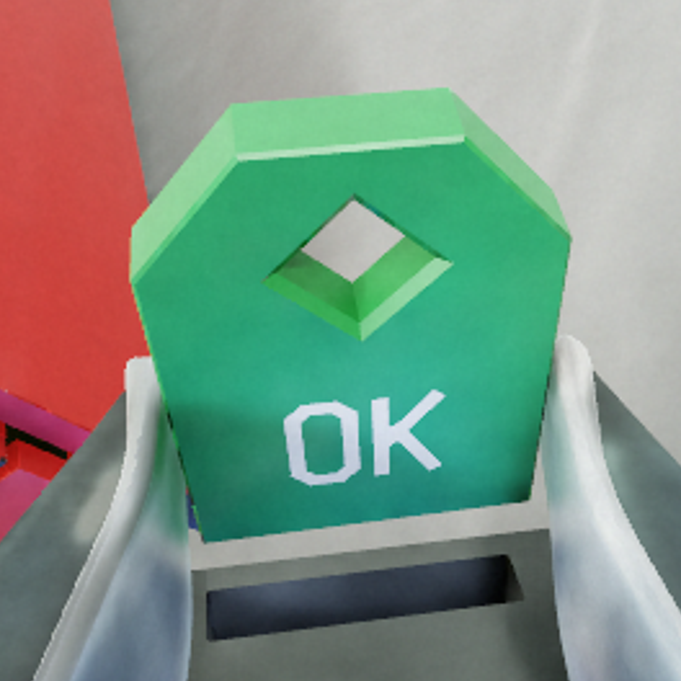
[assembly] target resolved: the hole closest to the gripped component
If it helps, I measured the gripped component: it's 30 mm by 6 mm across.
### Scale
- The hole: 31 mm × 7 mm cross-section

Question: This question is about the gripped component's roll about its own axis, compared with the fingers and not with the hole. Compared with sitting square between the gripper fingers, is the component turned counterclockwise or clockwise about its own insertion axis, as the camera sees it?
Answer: Counterclockwise
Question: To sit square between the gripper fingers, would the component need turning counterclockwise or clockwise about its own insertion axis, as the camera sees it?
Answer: Clockwise
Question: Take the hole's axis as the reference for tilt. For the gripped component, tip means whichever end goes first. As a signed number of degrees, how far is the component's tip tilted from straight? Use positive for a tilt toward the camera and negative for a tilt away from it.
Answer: -15.8°
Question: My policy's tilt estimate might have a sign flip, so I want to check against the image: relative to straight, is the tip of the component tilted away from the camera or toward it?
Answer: The tip is tilted away from the camera.
